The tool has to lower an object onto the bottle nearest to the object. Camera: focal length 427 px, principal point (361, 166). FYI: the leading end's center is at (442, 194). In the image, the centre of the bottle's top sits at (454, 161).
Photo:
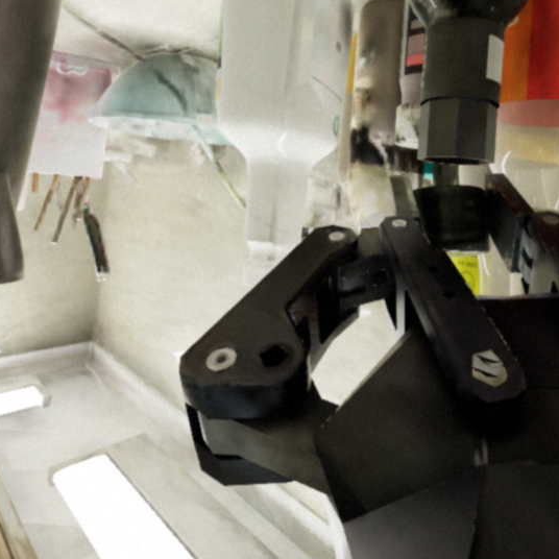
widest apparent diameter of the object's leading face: 83 px
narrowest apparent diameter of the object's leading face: 17 px
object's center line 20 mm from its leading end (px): (447, 243)
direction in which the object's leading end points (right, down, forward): [-0.03, -0.96, 0.27]
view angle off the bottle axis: 84°
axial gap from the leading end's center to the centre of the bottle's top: 12.5 mm
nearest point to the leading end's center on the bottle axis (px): (452, 193)
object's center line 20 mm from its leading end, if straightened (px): (439, 243)
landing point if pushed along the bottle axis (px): (444, 163)

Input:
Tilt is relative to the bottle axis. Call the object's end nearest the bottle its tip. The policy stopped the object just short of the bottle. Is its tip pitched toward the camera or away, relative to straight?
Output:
Its tip is pitched away from the camera.

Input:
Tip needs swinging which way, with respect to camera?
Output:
Toward the camera.

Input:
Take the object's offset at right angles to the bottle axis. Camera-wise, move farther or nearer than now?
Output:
Nearer

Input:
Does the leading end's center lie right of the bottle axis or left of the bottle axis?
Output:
left

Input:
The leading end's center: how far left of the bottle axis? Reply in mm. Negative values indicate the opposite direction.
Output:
+3.8

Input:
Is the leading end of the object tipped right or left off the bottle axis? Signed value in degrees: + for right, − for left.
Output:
-8
